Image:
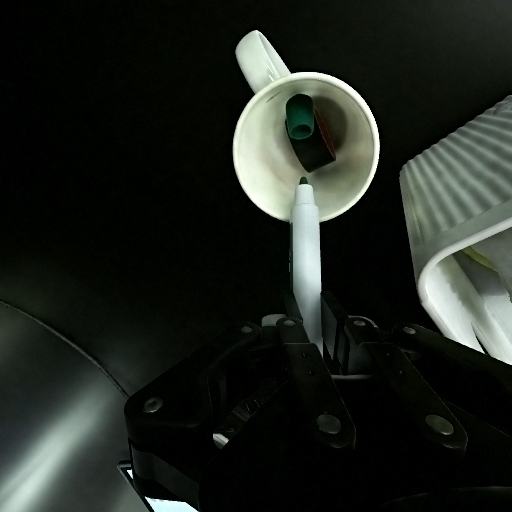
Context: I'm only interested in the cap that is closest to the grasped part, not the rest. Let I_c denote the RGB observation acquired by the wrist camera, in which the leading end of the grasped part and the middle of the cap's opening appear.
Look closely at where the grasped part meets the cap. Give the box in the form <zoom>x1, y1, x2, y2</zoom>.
<zoom>240, 100, 400, 260</zoom>
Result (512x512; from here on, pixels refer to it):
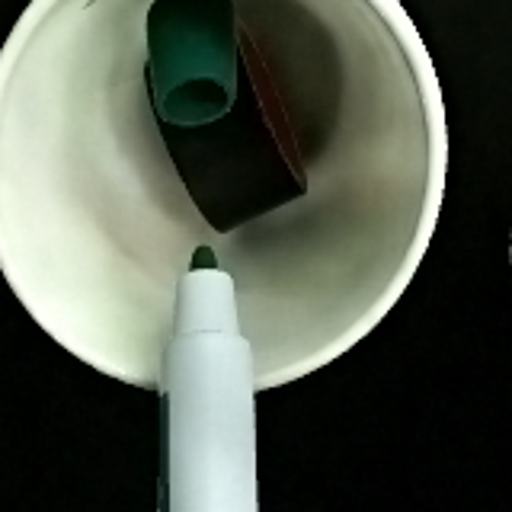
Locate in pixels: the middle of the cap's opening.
[195, 102]
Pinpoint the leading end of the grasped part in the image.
[203, 248]
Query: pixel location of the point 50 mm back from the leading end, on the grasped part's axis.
[207, 494]
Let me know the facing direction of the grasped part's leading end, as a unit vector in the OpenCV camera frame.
[0.02, -0.98, 0.22]
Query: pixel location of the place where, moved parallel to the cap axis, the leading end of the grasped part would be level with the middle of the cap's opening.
[198, 99]
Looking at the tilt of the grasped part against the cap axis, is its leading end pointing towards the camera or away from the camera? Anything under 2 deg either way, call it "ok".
towards
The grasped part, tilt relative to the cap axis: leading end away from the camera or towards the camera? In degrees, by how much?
towards, 4 deg
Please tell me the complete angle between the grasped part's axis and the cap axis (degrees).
4 deg
